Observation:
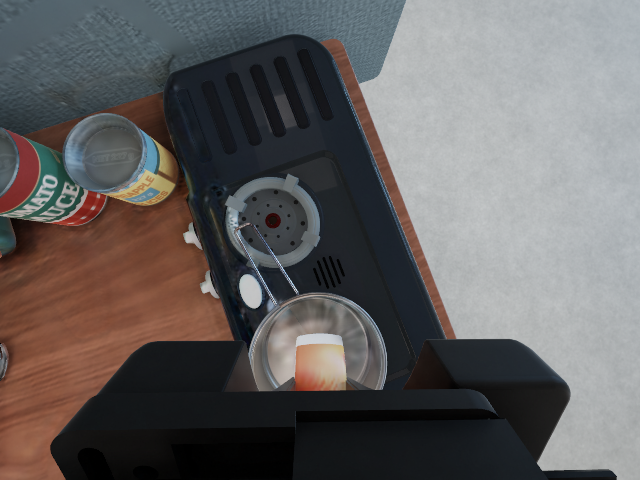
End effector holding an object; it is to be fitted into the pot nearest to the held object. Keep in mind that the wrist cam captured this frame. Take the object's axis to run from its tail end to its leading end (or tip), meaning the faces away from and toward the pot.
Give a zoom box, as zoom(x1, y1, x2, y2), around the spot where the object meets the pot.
zoom(190, 240, 430, 480)
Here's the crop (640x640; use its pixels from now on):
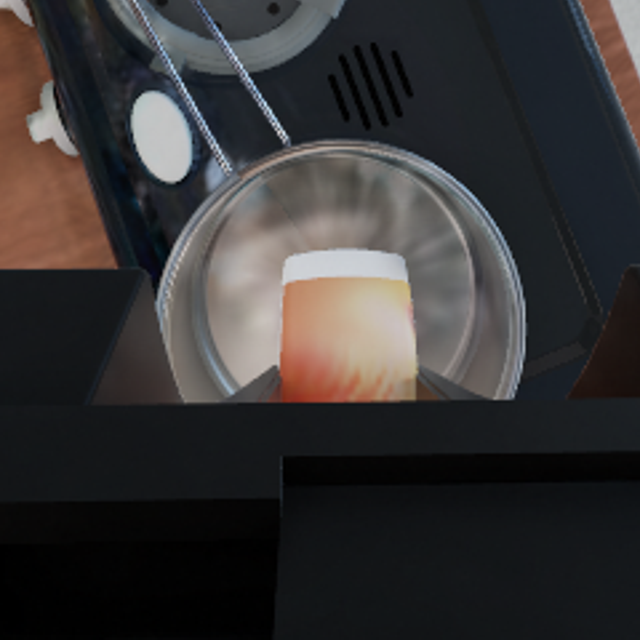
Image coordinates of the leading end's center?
(344, 375)
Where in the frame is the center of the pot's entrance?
(342, 330)
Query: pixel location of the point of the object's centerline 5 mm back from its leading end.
(345, 387)
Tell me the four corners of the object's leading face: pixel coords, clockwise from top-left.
(284, 248), (403, 246), (404, 503), (284, 507)
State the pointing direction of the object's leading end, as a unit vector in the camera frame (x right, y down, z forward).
[-0.03, 0.03, 1.00]
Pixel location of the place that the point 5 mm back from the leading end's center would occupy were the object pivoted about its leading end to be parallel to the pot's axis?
(344, 386)
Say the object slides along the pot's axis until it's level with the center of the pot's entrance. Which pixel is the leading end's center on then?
(342, 332)
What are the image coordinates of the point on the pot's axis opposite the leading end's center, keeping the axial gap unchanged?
(344, 373)
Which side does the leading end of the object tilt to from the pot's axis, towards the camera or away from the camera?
Towards
